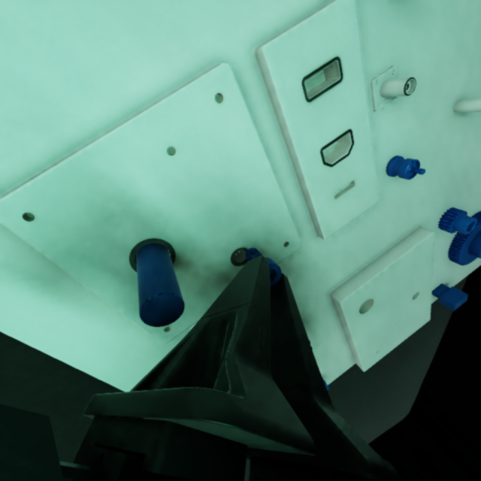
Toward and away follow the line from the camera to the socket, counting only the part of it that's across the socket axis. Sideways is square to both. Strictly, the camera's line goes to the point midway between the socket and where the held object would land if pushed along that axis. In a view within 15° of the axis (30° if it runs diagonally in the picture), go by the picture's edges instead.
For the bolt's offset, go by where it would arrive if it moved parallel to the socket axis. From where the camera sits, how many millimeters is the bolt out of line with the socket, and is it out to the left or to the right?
6.3 mm, to the right
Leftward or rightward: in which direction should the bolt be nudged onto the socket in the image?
Leftward
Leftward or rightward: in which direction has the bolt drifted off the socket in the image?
Rightward
